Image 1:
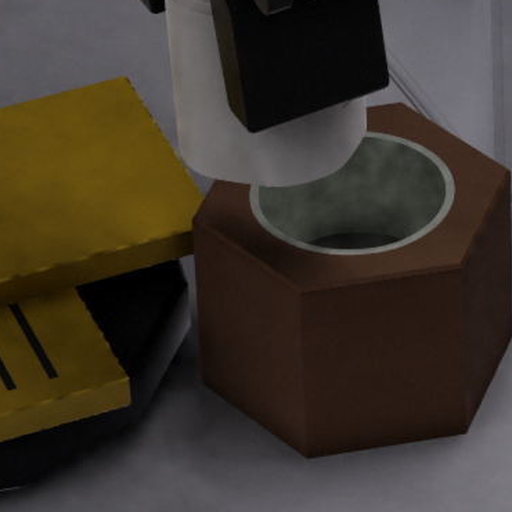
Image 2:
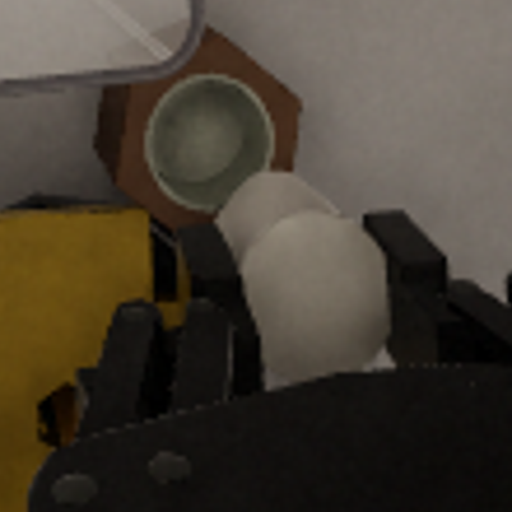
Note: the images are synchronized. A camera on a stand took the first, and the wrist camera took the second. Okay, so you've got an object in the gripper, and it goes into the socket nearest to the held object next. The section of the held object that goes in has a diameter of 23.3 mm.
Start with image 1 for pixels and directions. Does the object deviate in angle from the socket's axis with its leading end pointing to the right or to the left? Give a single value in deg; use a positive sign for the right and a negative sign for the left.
2
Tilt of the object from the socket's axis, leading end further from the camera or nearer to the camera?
Nearer
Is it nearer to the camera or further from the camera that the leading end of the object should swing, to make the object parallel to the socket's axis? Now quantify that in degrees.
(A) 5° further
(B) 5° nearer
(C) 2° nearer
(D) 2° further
A
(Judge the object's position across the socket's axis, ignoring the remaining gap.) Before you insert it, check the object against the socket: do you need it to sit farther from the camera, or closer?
Farther
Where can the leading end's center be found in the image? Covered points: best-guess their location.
(273, 137)
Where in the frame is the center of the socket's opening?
(352, 191)
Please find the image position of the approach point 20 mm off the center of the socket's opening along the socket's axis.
(347, 63)
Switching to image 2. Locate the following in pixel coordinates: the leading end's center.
(276, 238)
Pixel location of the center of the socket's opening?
(210, 142)
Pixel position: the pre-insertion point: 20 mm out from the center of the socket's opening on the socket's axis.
(239, 171)
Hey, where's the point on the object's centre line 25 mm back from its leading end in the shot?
(313, 295)
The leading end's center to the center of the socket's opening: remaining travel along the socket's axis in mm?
17.3 mm
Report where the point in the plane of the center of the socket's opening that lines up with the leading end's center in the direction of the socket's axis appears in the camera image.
(248, 207)
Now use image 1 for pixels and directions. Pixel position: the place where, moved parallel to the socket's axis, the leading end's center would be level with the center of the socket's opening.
(279, 248)
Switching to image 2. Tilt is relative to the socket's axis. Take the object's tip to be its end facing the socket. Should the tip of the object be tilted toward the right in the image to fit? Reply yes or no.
no
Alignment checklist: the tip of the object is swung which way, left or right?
right
